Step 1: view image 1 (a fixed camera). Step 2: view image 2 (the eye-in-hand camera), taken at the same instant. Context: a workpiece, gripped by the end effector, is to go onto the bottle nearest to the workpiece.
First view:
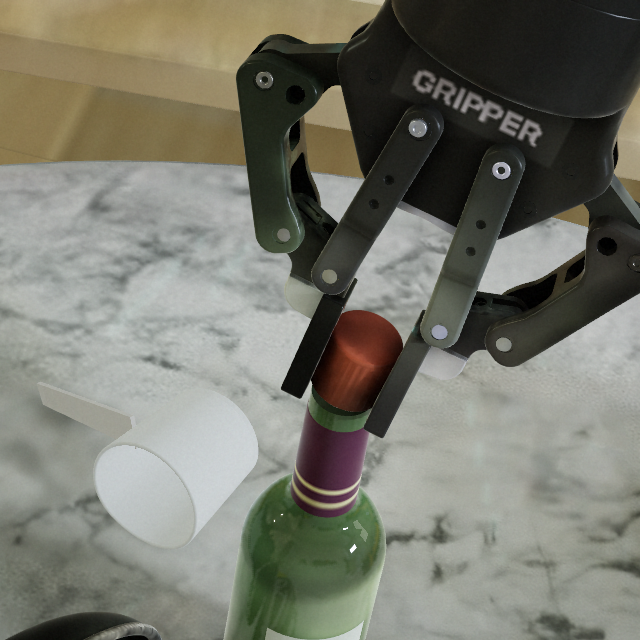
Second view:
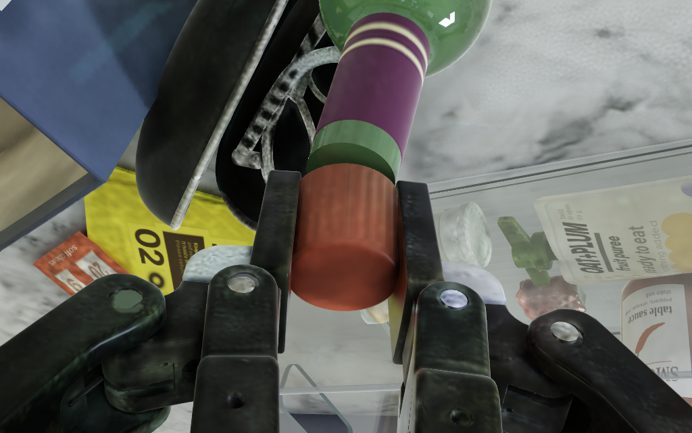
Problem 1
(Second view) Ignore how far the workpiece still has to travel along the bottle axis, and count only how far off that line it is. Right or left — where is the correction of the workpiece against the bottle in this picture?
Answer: Left
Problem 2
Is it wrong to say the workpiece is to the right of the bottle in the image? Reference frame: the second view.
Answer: No
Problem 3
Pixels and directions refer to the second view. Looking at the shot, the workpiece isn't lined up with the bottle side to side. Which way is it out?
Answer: Right
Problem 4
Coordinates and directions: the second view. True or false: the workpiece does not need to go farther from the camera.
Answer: True
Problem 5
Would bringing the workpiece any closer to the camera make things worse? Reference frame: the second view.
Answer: No
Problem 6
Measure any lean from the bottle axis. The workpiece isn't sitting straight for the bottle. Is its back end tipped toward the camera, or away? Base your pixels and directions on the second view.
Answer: Toward
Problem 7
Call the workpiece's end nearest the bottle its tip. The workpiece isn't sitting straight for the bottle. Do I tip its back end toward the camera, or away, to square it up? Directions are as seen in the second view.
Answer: Away
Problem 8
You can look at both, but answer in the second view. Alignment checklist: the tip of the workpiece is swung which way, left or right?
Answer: left
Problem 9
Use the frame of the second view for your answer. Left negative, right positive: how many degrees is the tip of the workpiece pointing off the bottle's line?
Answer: -10°
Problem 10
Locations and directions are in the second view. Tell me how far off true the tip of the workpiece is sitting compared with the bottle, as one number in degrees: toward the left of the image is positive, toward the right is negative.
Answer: 10°
